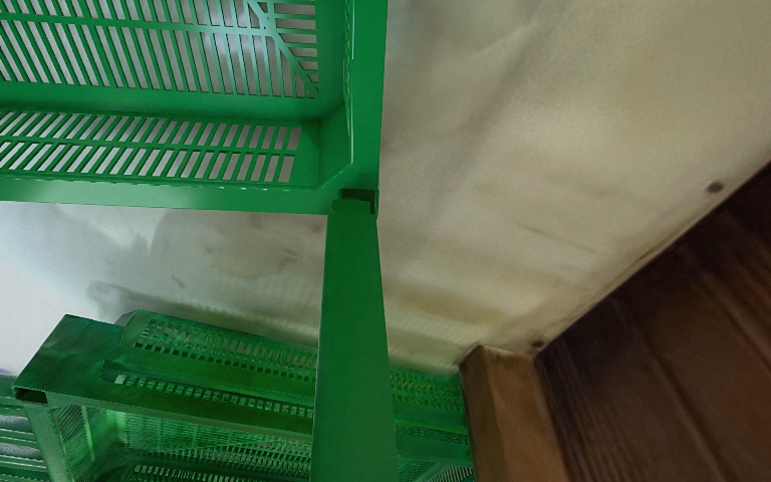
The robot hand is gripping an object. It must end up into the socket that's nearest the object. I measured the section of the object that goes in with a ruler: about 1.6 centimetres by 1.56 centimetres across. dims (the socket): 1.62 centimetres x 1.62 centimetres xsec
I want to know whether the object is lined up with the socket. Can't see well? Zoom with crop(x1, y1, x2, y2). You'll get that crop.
crop(280, 170, 430, 320)
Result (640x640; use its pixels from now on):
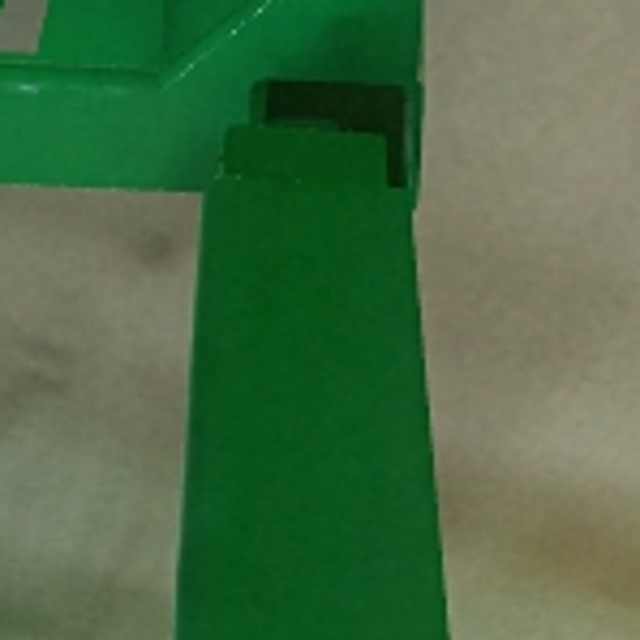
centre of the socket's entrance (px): x=330, y=147
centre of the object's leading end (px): x=297, y=192
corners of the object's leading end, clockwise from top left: x=223, y=121, x=384, y=133, x=367, y=257, x=215, y=247
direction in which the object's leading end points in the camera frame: [-0.07, -0.64, 0.76]
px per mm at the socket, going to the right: 9.6
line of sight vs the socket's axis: 35.8°
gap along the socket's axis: 8.8 mm
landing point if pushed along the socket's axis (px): x=303, y=140
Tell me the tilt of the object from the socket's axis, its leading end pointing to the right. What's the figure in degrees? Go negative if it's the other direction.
-3.8
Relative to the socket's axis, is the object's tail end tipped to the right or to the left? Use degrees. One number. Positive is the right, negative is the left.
3.8
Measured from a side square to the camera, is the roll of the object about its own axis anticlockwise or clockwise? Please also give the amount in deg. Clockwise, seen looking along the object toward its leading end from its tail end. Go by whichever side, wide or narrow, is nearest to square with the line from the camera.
clockwise, 4.9°
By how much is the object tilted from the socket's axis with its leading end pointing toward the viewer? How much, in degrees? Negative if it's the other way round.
-1.1
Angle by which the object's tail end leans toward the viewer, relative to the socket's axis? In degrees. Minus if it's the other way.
1.1
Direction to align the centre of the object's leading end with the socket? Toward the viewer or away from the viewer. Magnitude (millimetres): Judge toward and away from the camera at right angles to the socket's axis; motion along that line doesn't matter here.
away, 0.5 mm
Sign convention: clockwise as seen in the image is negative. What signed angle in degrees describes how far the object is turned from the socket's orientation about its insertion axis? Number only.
-4.7
